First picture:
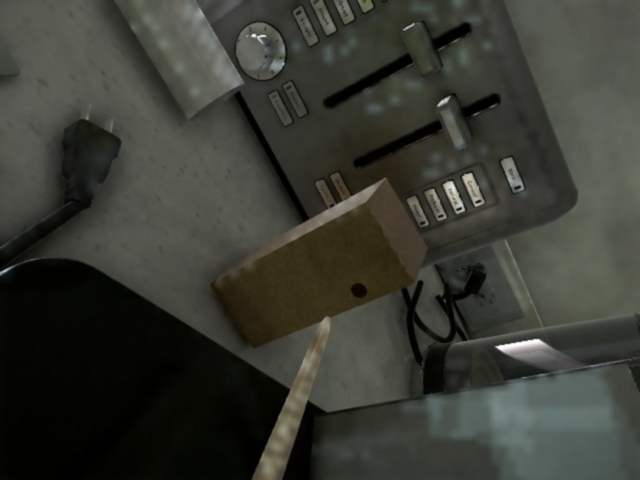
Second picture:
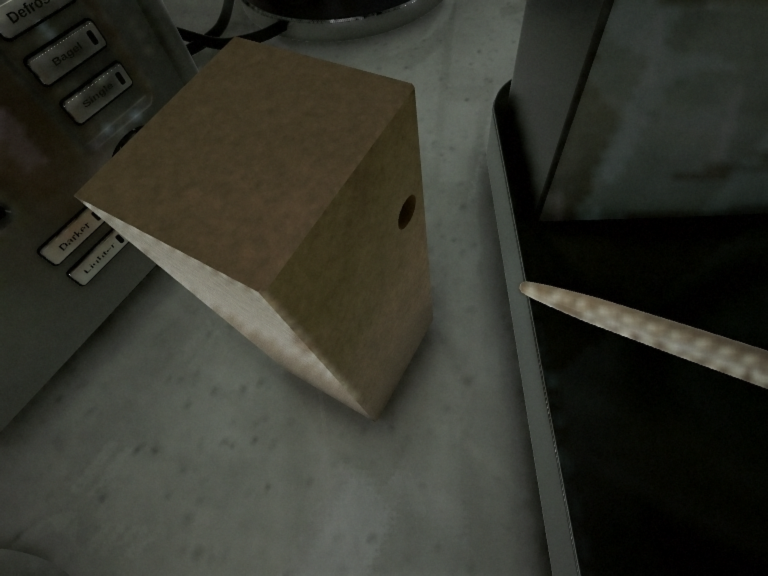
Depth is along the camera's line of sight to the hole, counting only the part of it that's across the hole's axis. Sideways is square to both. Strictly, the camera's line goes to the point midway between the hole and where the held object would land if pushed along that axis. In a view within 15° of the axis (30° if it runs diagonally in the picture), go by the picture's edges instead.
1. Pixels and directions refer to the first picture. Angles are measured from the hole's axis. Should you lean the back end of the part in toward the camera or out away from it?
away
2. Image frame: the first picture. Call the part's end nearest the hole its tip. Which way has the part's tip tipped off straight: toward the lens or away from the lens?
Away from the lens, by 19°.
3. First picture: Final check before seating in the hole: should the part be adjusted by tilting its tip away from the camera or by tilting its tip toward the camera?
It should be adjusted by tilting its tip 19° toward the camera.
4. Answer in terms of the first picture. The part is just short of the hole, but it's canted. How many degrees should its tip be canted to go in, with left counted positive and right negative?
-4°
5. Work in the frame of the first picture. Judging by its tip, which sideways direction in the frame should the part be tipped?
Right
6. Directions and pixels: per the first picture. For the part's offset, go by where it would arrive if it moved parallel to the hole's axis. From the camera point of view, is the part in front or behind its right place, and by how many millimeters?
Behind, 2.8 mm
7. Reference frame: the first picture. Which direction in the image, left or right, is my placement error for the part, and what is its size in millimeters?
Left, 6.0 mm
